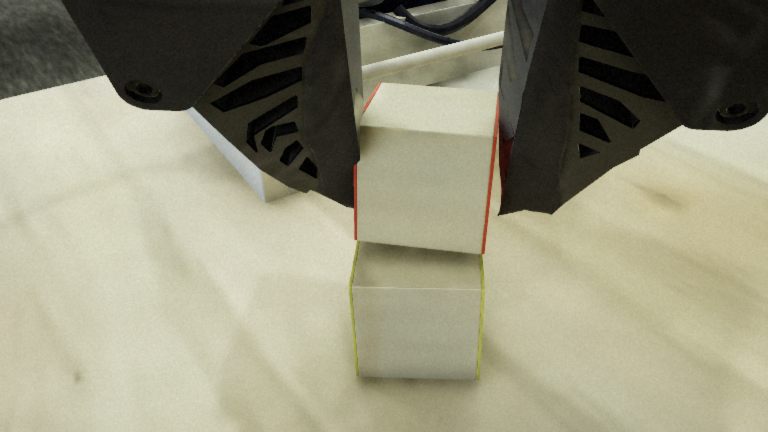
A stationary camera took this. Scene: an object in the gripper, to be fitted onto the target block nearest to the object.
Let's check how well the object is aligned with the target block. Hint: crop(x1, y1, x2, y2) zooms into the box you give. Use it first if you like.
crop(240, 80, 530, 370)
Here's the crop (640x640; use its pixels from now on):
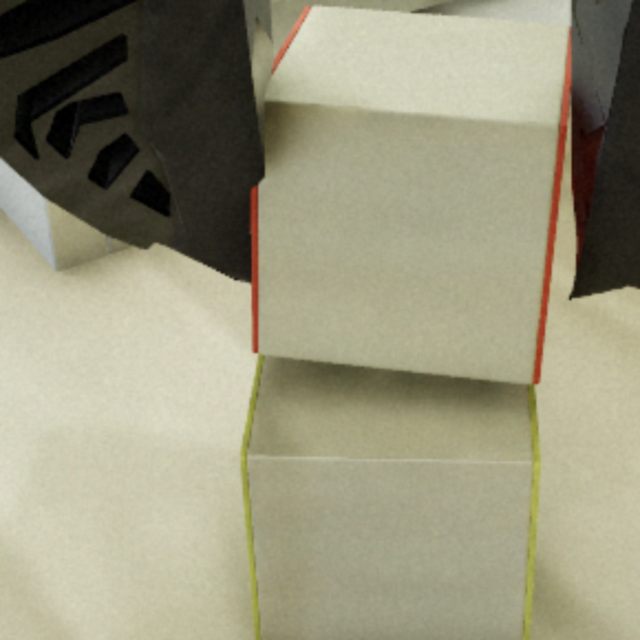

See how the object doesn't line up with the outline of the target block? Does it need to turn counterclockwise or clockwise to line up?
counterclockwise

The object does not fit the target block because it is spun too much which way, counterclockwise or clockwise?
clockwise

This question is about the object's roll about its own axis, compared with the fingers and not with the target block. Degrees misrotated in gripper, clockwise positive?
+6.4°

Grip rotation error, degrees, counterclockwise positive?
-6.4°

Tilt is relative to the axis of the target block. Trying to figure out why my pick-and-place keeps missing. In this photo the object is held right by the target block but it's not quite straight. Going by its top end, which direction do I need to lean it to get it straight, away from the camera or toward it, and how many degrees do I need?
Toward the camera, 4.0°

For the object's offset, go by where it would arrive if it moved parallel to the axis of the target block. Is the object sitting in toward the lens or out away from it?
out

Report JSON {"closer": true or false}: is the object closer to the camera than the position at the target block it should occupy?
{"closer": false}
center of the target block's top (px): x=393, y=372
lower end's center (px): x=410, y=303
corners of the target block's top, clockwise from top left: x=267, y=296, x=529, y=299, x=542, y=462, x=237, y=456
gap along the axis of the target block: 2.6 mm
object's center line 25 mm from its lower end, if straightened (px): x=410, y=101
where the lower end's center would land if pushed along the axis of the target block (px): x=410, y=322
